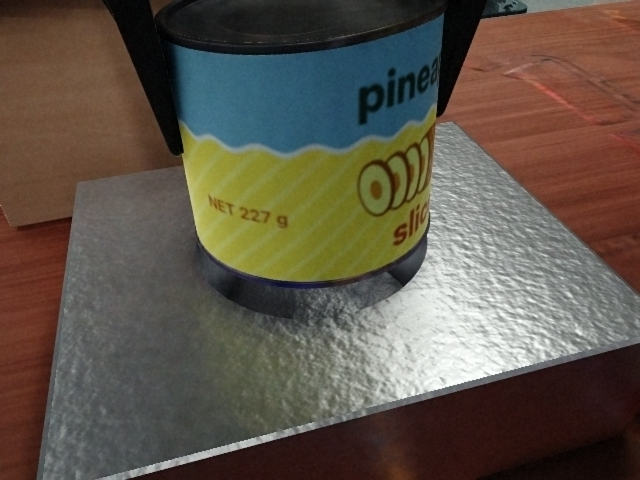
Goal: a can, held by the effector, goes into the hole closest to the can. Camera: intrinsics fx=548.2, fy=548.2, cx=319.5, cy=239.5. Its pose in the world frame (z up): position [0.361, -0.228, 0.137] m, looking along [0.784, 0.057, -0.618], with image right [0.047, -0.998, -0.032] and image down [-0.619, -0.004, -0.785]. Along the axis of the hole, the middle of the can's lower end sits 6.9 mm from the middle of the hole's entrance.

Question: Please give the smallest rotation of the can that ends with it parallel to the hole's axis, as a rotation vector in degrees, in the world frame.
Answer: [0, -4, 0]
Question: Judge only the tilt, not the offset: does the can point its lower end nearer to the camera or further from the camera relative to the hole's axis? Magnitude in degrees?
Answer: Nearer, 4°
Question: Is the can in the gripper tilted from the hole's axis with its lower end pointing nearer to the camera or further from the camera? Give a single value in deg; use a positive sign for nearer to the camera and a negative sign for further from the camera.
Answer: +4
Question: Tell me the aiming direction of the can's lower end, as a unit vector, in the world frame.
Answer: [-0.06, -0.01, -1.00]
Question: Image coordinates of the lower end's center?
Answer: (312, 215)
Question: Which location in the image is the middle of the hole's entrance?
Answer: (311, 234)
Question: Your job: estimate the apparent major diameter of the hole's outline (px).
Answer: 232 px
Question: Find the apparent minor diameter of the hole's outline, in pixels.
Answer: 143 px
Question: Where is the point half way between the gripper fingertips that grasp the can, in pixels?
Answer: (314, 135)
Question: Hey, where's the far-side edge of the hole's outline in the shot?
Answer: (308, 174)
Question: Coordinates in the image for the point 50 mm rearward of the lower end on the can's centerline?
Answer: (302, 27)
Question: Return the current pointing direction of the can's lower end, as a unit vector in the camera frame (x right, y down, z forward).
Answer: [0.04, 0.82, 0.57]
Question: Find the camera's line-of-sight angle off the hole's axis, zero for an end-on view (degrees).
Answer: 52°
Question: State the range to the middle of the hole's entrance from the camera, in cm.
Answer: 15.7 cm
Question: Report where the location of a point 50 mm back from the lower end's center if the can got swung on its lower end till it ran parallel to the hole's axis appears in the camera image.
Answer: (303, 31)
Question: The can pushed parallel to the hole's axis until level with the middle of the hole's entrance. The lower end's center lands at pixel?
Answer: (313, 234)
